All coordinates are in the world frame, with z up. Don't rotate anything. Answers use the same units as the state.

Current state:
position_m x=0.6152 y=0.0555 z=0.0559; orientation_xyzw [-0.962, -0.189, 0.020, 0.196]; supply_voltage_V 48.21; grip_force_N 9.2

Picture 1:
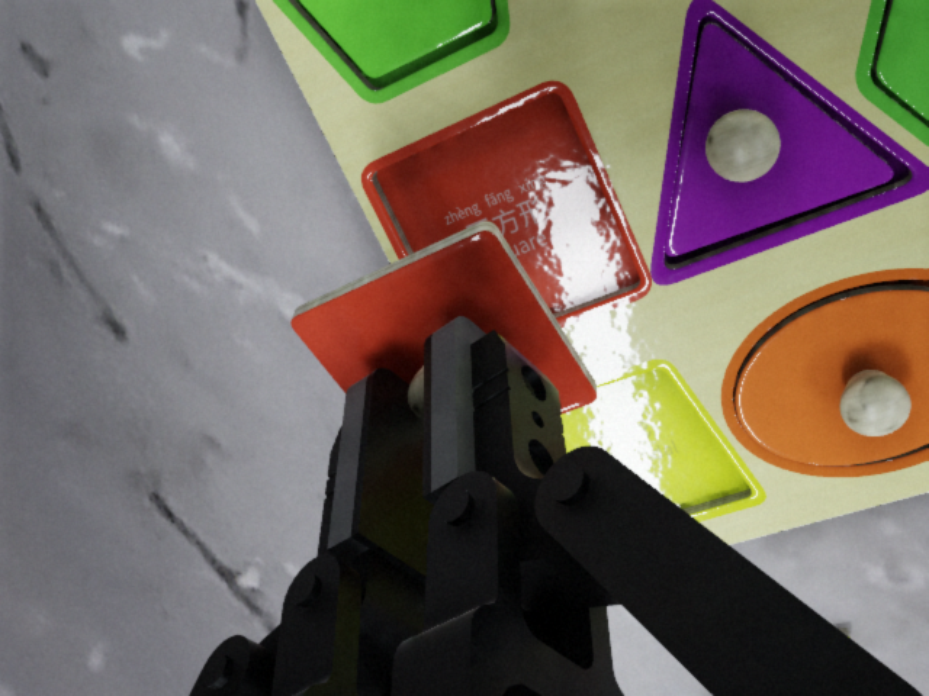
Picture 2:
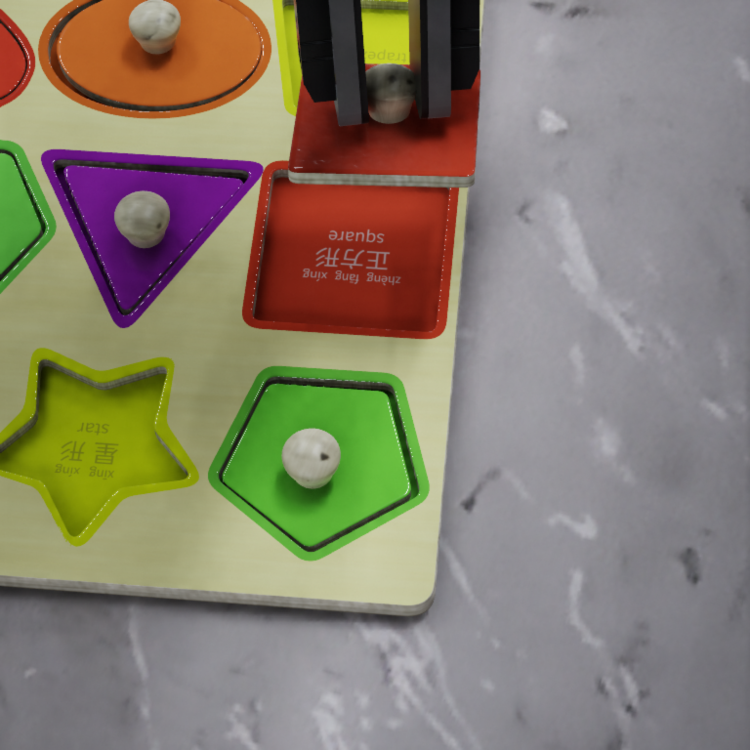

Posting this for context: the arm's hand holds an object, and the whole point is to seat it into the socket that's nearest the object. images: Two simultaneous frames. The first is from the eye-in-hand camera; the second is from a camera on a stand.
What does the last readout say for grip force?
9.2 N

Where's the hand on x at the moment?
0.6152
